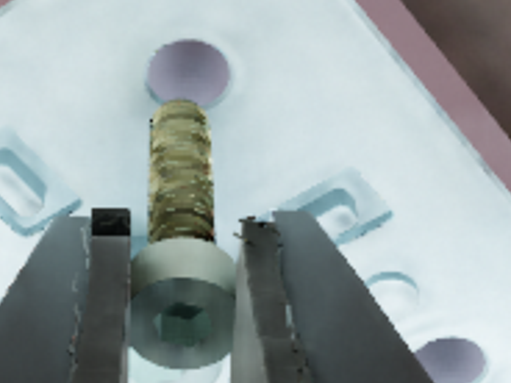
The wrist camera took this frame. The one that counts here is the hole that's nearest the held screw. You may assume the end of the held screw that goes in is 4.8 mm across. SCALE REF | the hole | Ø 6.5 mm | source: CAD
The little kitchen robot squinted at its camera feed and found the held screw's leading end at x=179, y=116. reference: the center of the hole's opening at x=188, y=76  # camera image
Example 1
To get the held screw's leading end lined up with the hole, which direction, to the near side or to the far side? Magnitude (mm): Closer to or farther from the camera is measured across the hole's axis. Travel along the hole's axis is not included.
near side, 3.4 mm
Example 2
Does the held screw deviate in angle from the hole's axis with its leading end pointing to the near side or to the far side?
far side
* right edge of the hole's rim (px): x=230, y=76
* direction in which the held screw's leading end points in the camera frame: [0.04, -0.51, 0.86]
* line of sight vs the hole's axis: 35 degrees
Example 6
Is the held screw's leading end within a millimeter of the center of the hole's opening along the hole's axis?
yes
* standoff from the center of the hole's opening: 0.8 mm
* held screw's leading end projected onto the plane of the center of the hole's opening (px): x=179, y=110
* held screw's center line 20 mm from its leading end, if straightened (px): x=179, y=289
